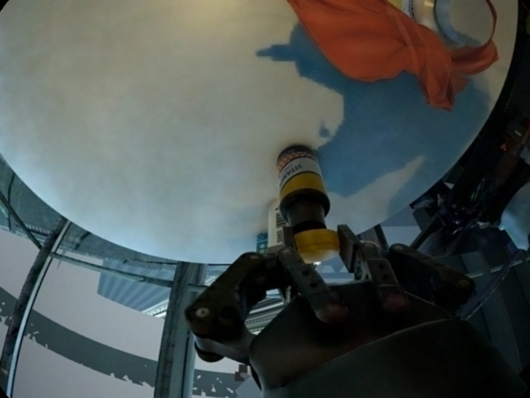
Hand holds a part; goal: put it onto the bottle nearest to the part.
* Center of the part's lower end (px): (313, 238)
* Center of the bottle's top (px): (308, 232)
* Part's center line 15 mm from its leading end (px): (315, 256)
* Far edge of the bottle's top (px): (309, 242)
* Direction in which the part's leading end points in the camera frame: [-0.04, -0.86, 0.50]
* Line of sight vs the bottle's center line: 54°
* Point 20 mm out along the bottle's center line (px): (311, 252)
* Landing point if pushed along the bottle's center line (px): (311, 228)
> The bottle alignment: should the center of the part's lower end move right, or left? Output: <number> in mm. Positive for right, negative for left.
-3.3
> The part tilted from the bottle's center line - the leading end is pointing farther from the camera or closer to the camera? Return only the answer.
Closer
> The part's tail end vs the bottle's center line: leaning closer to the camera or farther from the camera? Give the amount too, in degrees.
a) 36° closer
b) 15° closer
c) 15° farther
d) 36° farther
c
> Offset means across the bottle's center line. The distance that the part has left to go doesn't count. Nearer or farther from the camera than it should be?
nearer
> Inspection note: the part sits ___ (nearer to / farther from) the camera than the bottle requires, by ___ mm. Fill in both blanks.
Nearer to, 5.4 mm
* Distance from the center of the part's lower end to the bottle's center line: 6.3 mm
